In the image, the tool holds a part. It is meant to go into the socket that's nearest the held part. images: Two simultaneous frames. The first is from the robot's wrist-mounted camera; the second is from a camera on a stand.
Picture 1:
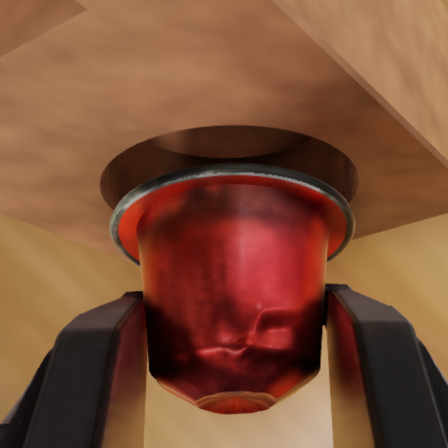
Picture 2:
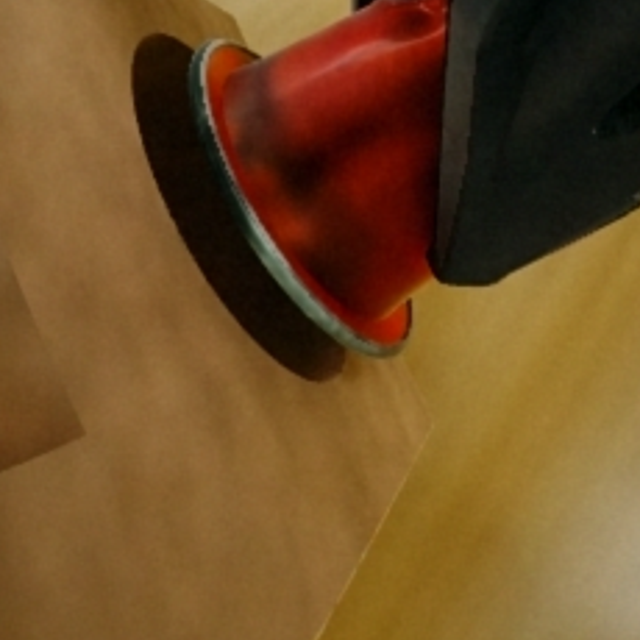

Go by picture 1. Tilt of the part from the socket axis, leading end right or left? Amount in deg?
1 degree right
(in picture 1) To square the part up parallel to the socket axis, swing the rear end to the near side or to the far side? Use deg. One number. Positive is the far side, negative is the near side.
6
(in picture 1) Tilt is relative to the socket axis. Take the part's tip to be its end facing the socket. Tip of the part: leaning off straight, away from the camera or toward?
Away
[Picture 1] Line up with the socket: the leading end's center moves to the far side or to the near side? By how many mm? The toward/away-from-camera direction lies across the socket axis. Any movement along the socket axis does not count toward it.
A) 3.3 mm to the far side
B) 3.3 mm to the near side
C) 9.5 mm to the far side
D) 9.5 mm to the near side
B
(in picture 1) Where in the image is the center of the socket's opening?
(231, 191)
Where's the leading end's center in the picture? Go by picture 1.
(233, 227)
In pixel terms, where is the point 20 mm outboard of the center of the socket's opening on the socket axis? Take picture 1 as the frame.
(234, 317)
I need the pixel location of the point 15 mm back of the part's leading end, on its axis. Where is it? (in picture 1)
(235, 318)
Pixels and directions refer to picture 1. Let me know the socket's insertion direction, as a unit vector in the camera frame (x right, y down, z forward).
[-0.05, -0.92, 0.38]
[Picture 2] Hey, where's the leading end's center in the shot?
(302, 198)
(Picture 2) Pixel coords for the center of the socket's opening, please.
(247, 203)
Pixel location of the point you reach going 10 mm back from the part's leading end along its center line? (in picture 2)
(383, 148)
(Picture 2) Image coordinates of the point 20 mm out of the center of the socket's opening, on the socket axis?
(423, 109)
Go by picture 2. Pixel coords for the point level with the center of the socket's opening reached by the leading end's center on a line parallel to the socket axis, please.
(264, 218)
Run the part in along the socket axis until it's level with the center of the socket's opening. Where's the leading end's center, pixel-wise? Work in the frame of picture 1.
(232, 200)
